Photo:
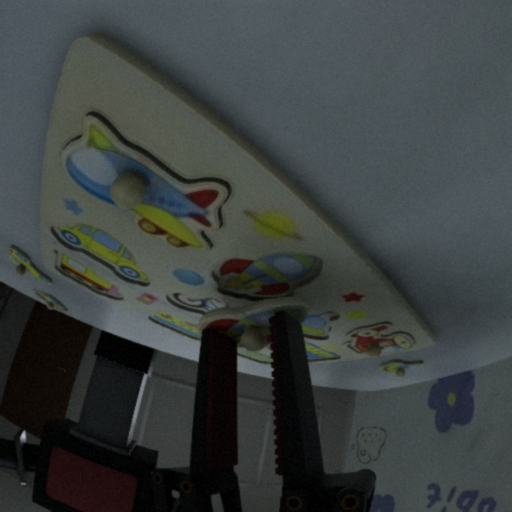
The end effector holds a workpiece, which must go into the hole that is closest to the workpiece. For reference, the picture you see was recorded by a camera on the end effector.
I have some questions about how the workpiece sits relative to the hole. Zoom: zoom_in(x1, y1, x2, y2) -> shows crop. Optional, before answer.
zoom_in(200, 220, 380, 400)
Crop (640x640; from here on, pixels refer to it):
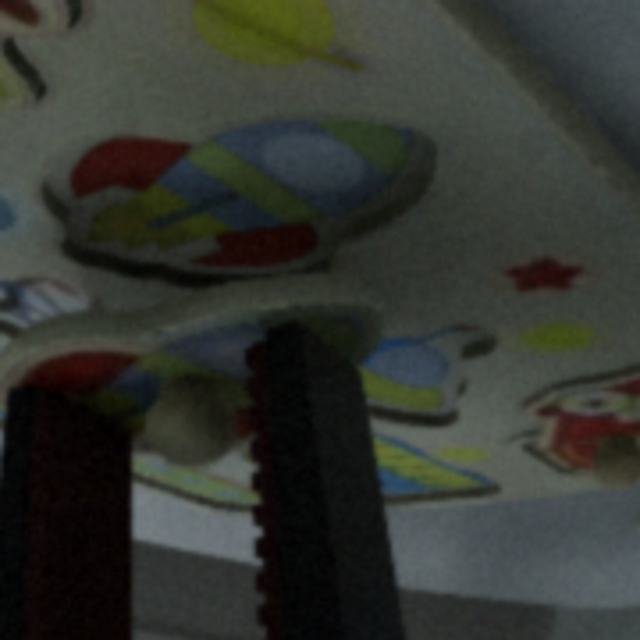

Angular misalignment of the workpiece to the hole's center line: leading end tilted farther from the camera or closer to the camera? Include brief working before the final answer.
Leading end at [178, 365]
10 mm back along its center line: [177, 427]
If it were straight, that would be at [166, 428]
The difference has a component of 1.8 px closer to the camera
At about 1.76 px/mm, that's 1.8 / 1.76 = 1.0 mm
Its tail end leans asin(1.0 / 10) = 6° that way, so its leading end points farther from the camera
Answer: farther

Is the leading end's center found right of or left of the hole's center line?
left

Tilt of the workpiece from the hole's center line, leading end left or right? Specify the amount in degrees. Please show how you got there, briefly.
Leading end at [178, 365]
10 mm back along its center line: [177, 427]
If it were straight, that would be at [166, 428]
The difference has a component of 10.9 px right
At about 6.9 px/mm, that's 10.9 / 6.9 = 1.6 mm
Its tail end leans asin(1.6 / 10) = 9° that way, so its leading end points left
Answer: left, 9°

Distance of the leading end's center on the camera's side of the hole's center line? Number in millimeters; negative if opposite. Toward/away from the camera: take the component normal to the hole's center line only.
-12.2

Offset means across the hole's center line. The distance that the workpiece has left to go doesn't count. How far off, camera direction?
12.2 mm too far from the camera.
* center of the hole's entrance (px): [223, 215]
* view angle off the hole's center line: 62°
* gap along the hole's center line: 20.0 mm
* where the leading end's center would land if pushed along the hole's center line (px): [200, 248]
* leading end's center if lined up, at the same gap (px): [201, 340]
